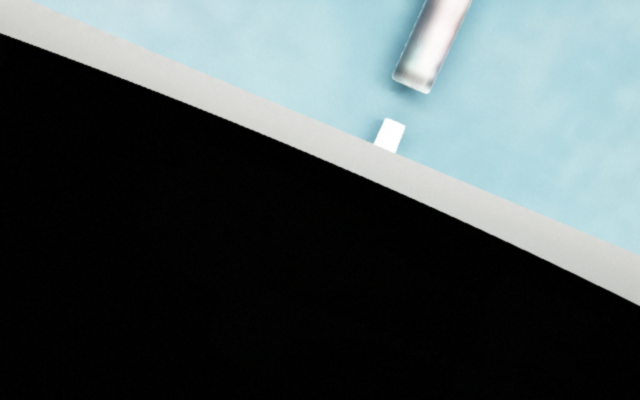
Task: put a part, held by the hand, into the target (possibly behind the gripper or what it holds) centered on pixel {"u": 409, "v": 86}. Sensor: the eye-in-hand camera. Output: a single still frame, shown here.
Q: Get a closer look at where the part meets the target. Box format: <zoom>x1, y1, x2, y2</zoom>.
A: <zoom>370, 50, 470, 150</zoom>
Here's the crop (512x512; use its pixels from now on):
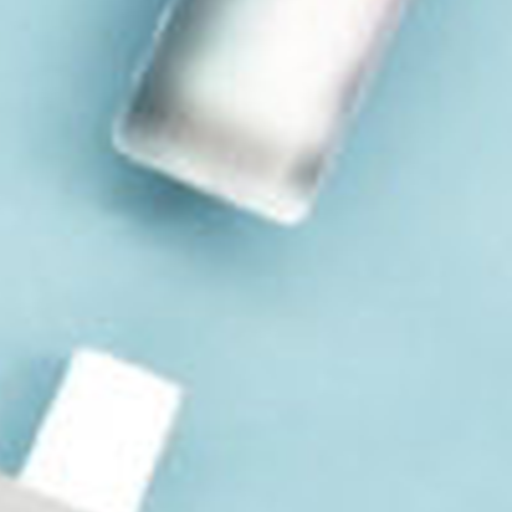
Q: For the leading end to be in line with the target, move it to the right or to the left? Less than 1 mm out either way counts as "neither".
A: neither
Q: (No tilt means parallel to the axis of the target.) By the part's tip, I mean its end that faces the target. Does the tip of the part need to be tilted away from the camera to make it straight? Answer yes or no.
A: no
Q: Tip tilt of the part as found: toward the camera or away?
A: As found, the tip is tilted 8° away from the camera.
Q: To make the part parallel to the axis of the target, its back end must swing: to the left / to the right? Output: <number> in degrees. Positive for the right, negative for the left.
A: -2
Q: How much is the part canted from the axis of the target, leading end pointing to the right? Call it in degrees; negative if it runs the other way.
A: -2
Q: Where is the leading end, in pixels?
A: [130, 369]
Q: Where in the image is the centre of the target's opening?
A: [202, 186]
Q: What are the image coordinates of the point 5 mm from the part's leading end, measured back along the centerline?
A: [94, 455]
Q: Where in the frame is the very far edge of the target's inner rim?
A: [203, 183]
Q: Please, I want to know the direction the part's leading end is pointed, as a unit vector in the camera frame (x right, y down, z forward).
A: [0.38, -0.92, -0.09]
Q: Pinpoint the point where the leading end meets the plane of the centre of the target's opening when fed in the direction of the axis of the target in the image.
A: [213, 189]
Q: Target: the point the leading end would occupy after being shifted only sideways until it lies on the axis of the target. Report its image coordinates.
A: [118, 368]
